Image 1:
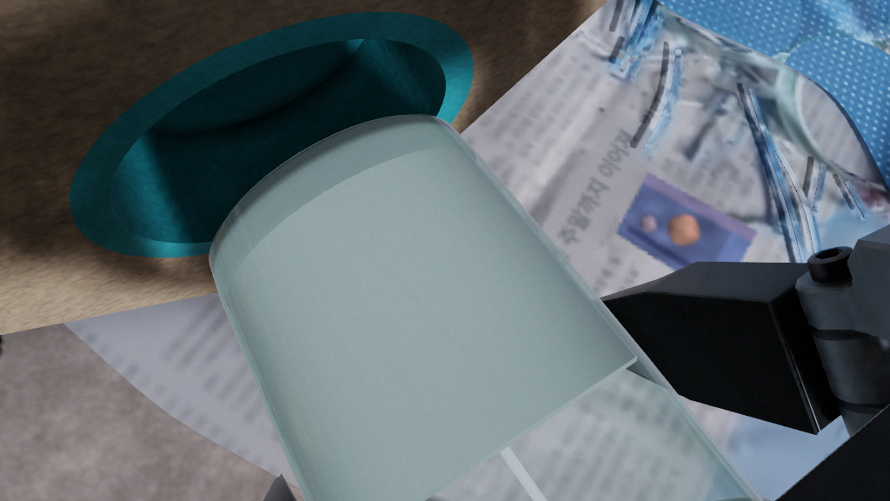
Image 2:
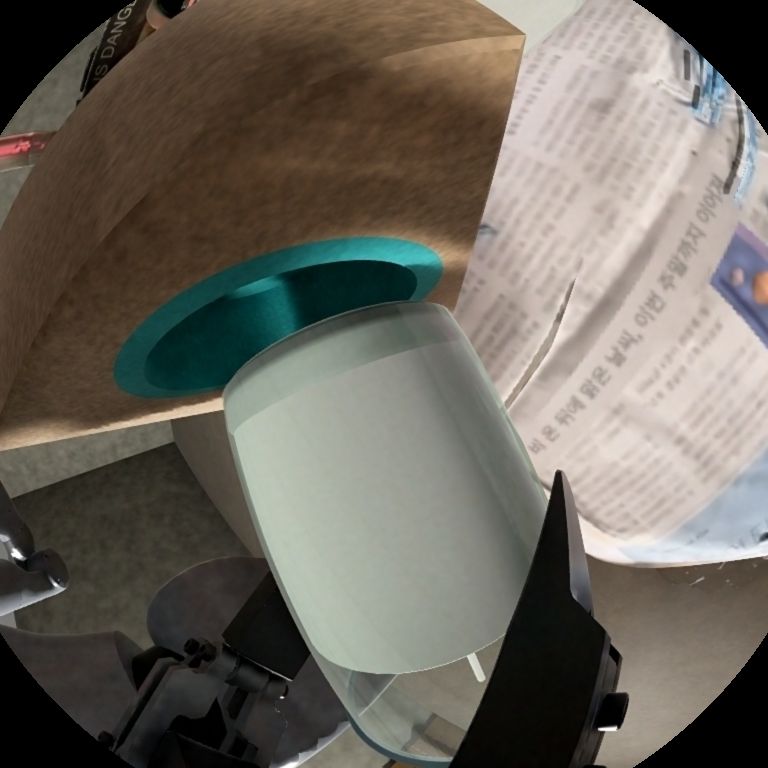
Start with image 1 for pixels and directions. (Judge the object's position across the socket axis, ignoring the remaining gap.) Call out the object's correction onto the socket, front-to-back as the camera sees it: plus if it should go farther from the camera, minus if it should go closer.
-9 mm
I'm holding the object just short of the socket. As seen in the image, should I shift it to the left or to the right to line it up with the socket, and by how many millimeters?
To the left, 4 mm
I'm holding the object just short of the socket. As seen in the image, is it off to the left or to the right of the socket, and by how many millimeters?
To the right, 4 mm
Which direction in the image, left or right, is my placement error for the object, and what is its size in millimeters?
Right, 4 mm
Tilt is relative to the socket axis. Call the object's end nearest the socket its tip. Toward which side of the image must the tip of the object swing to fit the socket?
Right
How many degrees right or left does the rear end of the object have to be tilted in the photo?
5° left.
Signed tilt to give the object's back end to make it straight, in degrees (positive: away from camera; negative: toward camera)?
+3°
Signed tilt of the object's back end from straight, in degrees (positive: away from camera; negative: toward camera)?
-3°
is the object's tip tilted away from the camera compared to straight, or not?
yes
